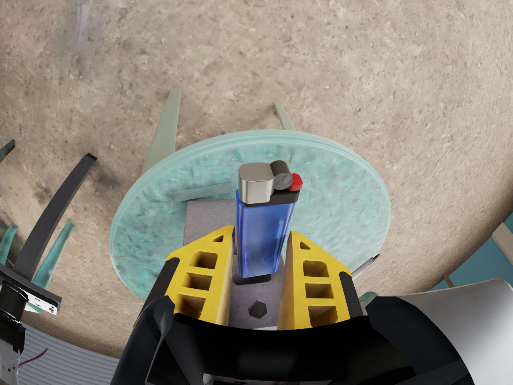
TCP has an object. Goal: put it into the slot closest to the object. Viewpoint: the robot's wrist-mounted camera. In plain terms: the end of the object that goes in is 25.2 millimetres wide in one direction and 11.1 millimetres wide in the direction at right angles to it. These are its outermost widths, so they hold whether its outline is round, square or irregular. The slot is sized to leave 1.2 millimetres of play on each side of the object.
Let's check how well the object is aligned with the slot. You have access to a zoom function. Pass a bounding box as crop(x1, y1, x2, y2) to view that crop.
crop(120, 120, 370, 370)
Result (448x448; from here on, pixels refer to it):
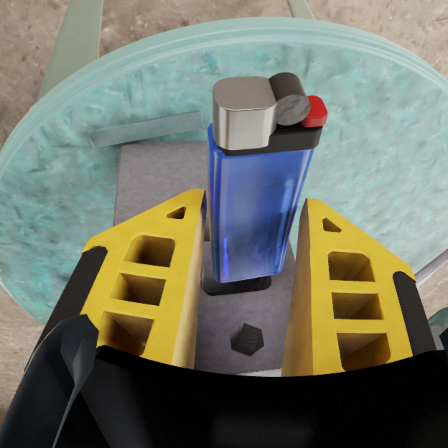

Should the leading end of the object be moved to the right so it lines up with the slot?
No

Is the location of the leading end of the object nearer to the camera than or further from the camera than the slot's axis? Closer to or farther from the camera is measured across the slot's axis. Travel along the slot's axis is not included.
Nearer

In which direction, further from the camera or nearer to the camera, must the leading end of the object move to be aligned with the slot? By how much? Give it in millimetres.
3 mm further

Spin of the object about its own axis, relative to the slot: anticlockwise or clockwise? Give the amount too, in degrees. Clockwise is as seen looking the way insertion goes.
1 degree anticlockwise

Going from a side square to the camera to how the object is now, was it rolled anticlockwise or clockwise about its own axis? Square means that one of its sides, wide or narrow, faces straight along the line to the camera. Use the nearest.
Anticlockwise

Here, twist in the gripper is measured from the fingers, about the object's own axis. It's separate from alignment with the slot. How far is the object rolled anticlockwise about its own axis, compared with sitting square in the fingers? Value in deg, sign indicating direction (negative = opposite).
+14

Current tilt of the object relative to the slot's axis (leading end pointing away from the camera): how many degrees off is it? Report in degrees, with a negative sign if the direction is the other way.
+7

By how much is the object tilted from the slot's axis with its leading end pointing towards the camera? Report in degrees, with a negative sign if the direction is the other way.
-7
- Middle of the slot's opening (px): (236, 279)
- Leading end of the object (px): (246, 266)
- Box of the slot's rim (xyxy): [199, 263, 271, 295]
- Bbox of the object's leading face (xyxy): [211, 249, 281, 283]
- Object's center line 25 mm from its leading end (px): (252, 230)
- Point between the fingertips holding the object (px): (255, 199)
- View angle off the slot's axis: 32 degrees
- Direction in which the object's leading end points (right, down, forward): [-0.06, 0.71, 0.70]
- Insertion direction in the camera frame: [-0.10, 0.79, 0.61]
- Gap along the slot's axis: 15 mm
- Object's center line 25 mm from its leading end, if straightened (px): (255, 222)
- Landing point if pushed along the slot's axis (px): (242, 287)
